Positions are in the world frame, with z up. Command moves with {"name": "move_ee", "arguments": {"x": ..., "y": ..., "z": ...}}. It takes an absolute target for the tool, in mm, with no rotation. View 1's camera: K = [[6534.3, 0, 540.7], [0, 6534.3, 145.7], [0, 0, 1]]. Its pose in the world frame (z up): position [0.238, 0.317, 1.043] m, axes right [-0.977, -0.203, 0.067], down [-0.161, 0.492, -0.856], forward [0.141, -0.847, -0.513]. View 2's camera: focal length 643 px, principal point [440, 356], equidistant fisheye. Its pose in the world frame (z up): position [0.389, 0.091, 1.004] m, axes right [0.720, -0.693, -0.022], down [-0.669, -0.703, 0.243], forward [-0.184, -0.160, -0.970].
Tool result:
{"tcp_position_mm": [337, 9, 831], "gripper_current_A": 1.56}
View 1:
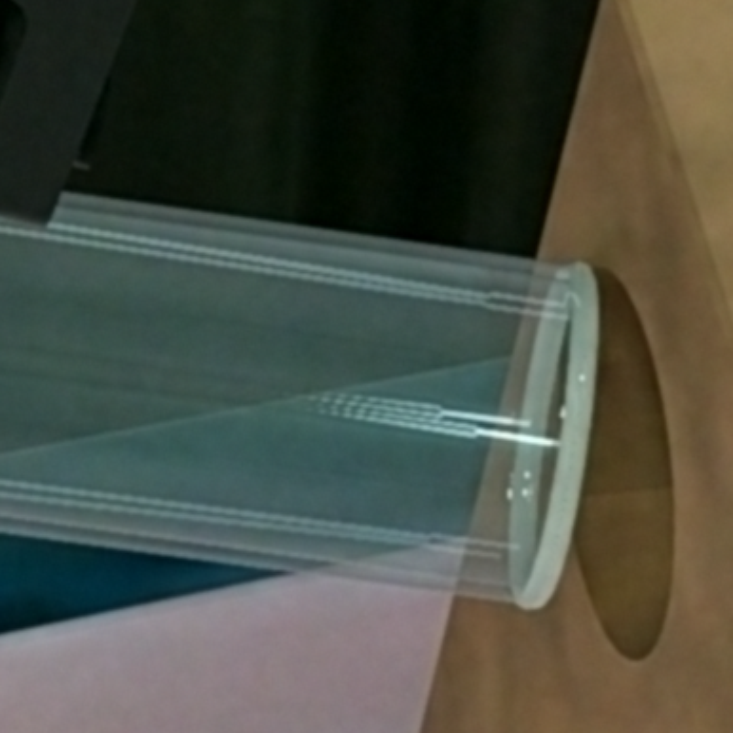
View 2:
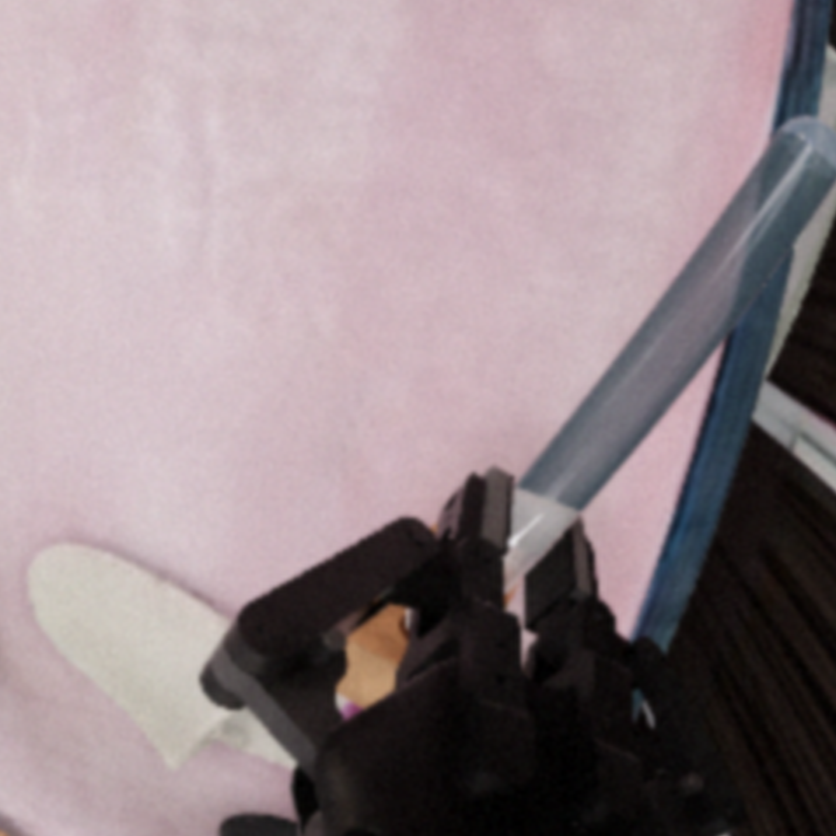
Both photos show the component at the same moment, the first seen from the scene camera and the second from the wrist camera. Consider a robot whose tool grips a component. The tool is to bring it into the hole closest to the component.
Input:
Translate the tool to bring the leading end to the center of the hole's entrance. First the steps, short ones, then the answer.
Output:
Now at [337, 9, 831]
Move by [-3, -3, -3]
x: 337 - 3 = 334
y: 9 - 3 = 6
z: 831 - 3 = 828
=> {"name": "move_ee", "arguments": {"x": 334, "y": 6, "z": 828}}
